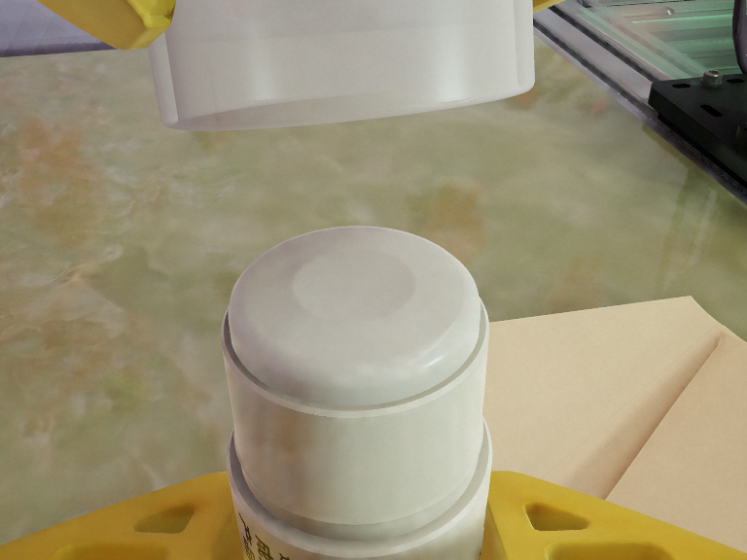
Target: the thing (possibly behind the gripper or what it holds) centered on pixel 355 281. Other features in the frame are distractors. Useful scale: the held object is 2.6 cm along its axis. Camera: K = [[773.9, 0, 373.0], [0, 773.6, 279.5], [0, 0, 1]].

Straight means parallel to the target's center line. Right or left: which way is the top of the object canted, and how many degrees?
Left, 5 degrees
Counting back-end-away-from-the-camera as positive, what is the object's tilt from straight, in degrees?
19 degrees
